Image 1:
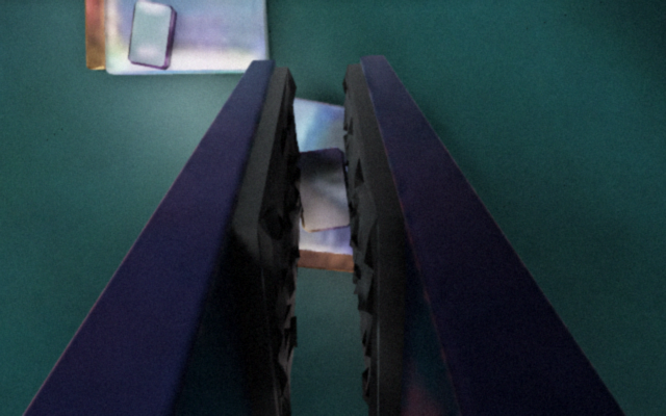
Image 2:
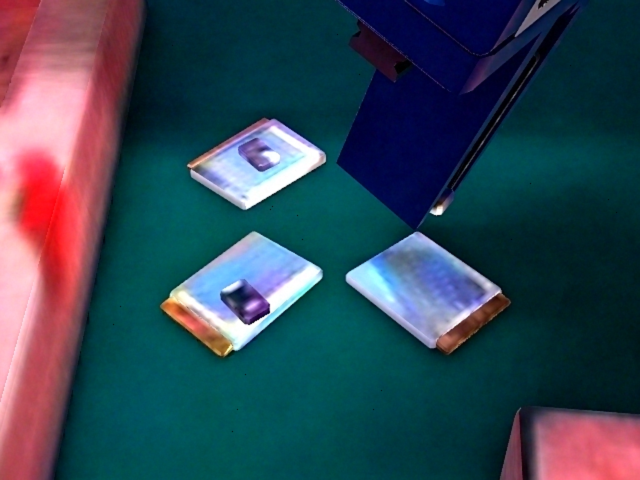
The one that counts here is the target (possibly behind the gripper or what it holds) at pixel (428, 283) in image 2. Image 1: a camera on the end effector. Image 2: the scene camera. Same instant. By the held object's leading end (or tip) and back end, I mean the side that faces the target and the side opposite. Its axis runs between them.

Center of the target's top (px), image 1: [334, 188]
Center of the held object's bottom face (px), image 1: [322, 189]
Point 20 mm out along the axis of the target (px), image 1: [335, 198]
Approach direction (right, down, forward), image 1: [0.00, -0.13, 0.99]
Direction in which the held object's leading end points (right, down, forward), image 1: [-0.01, -0.14, 0.99]
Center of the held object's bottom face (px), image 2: [423, 197]
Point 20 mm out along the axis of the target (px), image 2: [434, 232]
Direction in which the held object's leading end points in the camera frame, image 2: [0.00, 0.72, 0.70]
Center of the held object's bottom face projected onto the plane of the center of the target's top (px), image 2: [415, 282]
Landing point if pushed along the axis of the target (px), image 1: [325, 175]
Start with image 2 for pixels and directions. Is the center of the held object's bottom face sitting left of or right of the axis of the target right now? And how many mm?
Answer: Left, 3.7 mm
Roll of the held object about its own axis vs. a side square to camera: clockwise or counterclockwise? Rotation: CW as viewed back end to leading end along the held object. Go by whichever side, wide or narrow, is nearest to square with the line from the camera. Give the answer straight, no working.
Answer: Clockwise
